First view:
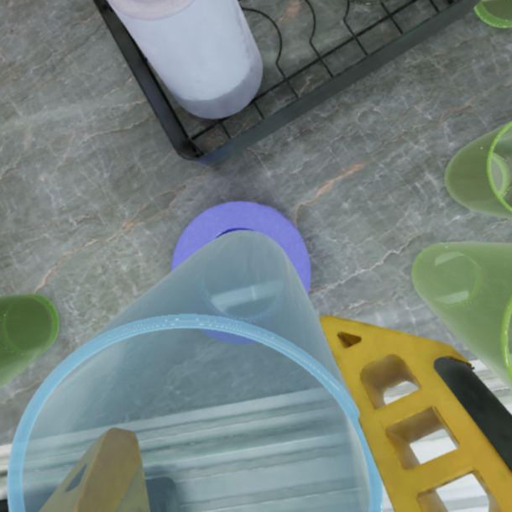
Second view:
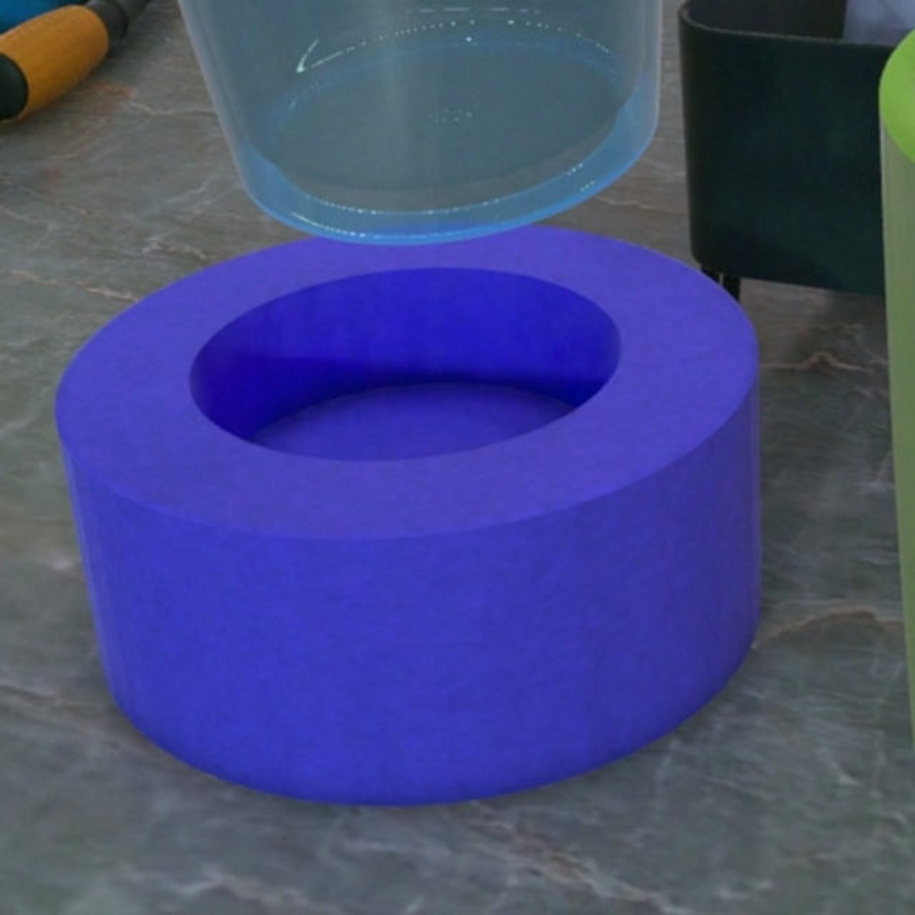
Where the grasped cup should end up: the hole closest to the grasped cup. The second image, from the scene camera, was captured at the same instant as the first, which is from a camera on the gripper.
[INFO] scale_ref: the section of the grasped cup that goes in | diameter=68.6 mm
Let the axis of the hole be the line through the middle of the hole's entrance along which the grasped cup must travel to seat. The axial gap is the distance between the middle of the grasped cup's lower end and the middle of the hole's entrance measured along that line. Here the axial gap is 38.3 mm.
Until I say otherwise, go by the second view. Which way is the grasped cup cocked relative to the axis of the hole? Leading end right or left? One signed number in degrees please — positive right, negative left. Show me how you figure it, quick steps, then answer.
Leading end at [448, 139]
10 mm back along its center line: [438, 79]
If it were straight, that would be at [443, 76]
The difference has a component of 4.6 px left
At about 6.71 px/mm, that's 4.6 / 6.71 = 0.7 mm
Its rear end leans asin(0.7 / 10) = 4° that way, so its leading end points right
Answer: 4

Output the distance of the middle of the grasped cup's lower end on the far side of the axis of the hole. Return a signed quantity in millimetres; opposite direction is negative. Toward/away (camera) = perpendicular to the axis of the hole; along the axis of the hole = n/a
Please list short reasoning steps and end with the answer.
The second view: leading end at [448, 139], hole at [405, 355]
The first view: leading end at [244, 276], hole at [239, 271]
Let g be the gap along the axis, d the offset away from the second view's camera, and s the offset to the right in the second view
s ≈ 9.8 mm
In the second view it looks 31.9 mm out along the axis: 0.9 g + 0.43 d - 0.01 s = 31.9
In the first view it looks 4.5 mm across the axis (right is positive): -0.99 d - 0.13 s = 4.5
Solving: g = 38.3 mm, d = -5.8 mm
Answer: -5.8

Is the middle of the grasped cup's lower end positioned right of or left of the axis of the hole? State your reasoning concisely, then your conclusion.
Leading end at [448, 139], hole at [405, 355]
Gap along the axis ≈ 38.3 mm
Pushed straight in, it lands at [467, 366]
Its miss has a component of 61.1 px right
Scale that way ≈ 6.21 px/mm
Offset = 61.1 / 6.21 = 9.8 mm
Answer: Right

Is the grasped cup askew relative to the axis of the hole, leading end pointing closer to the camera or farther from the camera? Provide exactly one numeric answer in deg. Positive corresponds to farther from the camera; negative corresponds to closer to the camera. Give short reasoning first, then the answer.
If it were straight, the grasped cup would be seen about 70° from end-on
It's seen about 63° from end-on
Its rear end leans 70 - 63 = 7° closer to the camera, so its leading end points farther from the camera
Answer: 7
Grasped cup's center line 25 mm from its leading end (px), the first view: [241, 291]
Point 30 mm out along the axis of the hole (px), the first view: [232, 281]
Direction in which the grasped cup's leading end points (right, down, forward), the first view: [0.02, -0.07, 1.00]
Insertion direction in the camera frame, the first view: [0.10, 0.05, 0.99]
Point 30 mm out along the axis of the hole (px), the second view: [387, 182]
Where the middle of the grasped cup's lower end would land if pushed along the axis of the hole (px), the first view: [251, 265]
